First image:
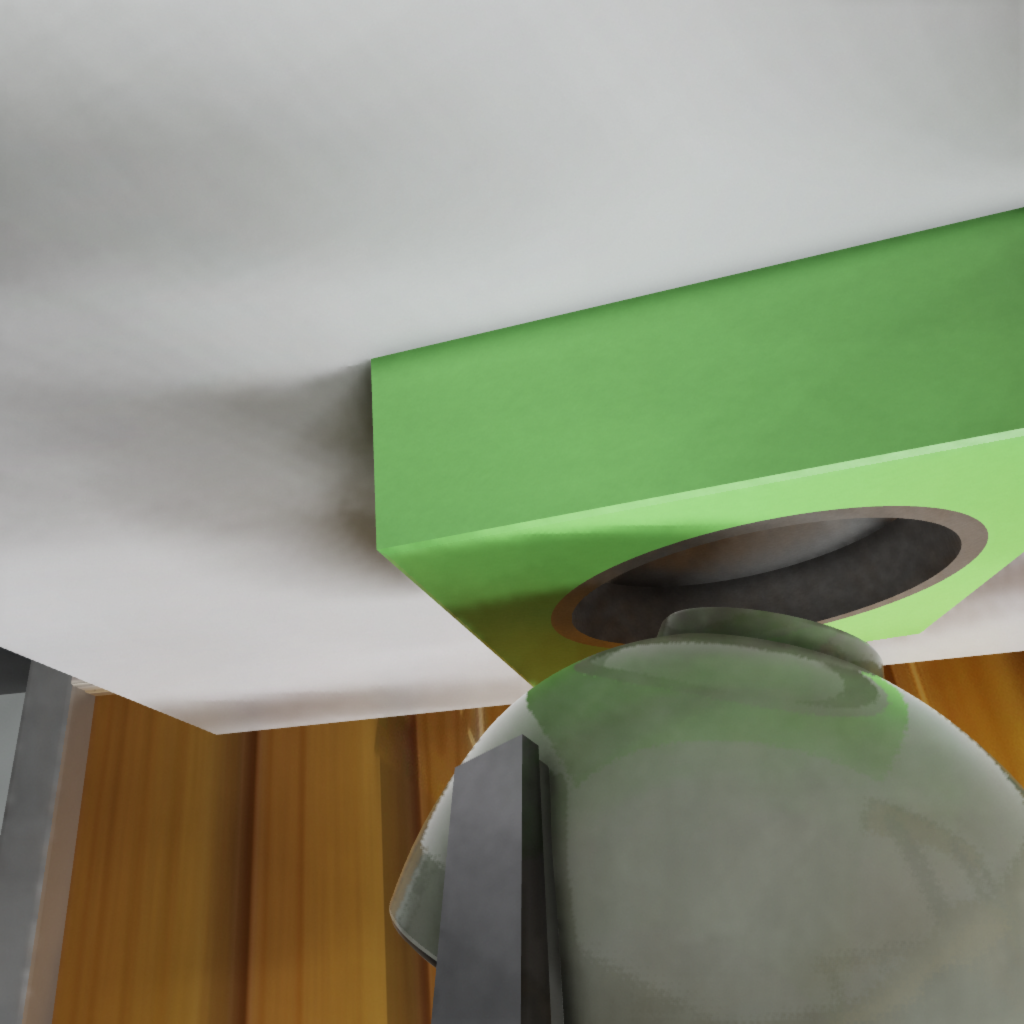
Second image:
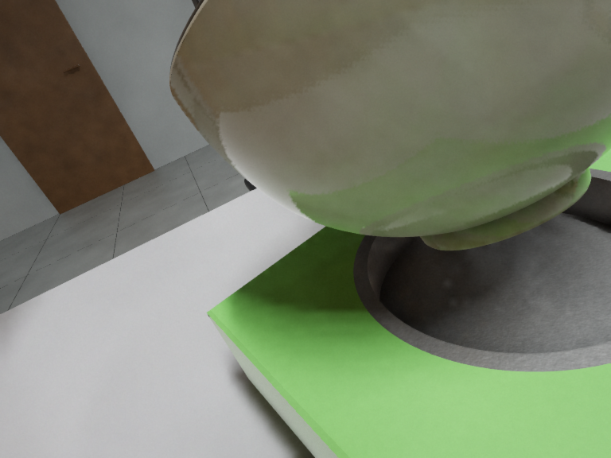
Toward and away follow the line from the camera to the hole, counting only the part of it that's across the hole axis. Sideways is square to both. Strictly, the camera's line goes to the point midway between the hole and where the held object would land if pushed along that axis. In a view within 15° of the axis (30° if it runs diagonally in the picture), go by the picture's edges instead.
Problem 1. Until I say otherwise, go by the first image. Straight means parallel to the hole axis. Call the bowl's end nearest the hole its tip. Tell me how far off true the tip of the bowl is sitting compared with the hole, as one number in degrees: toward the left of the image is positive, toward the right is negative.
-21°

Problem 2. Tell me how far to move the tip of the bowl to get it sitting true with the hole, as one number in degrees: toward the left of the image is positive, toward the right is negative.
21°

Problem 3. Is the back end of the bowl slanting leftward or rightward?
It slants leftward.
